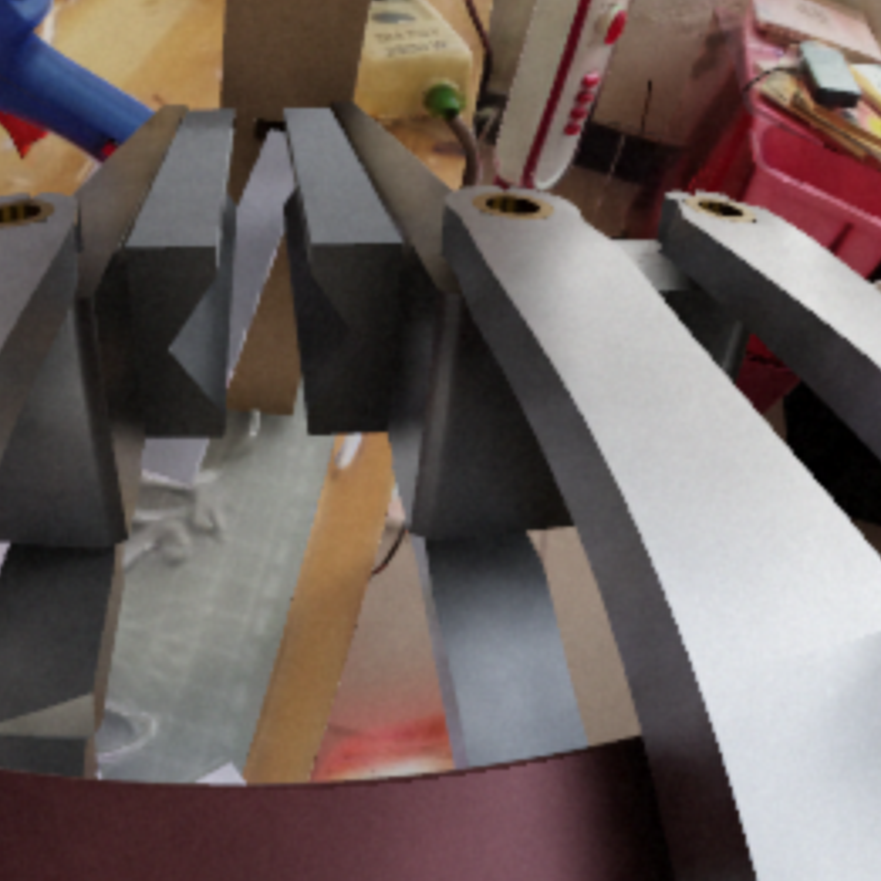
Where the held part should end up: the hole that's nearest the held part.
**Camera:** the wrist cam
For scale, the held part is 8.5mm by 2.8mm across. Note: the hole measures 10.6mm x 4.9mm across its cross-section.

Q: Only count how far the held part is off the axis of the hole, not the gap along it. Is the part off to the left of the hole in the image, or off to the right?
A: It's off to the right.
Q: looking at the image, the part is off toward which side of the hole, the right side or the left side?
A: the right side
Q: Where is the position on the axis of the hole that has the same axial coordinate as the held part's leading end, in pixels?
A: (282, 137)
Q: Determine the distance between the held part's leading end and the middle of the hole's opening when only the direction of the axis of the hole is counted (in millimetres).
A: 1.5 mm
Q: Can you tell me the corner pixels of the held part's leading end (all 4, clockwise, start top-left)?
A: (269, 128), (314, 139), (313, 149), (269, 138)
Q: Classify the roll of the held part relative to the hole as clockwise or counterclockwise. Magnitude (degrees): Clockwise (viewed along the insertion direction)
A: Counterclockwise, 0.8 degrees
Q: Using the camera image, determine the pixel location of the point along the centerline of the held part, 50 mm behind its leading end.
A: (199, 379)
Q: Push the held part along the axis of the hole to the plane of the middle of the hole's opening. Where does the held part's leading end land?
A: (292, 134)
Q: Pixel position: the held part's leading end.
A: (291, 139)
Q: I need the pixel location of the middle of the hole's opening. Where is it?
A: (282, 132)
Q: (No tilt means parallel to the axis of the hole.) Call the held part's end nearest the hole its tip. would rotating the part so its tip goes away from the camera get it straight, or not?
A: yes
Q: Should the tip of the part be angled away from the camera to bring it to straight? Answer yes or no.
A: yes
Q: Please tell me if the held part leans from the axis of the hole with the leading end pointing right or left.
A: Right
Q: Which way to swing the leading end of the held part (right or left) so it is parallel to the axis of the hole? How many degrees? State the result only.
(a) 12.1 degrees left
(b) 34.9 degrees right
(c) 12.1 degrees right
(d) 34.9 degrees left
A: a
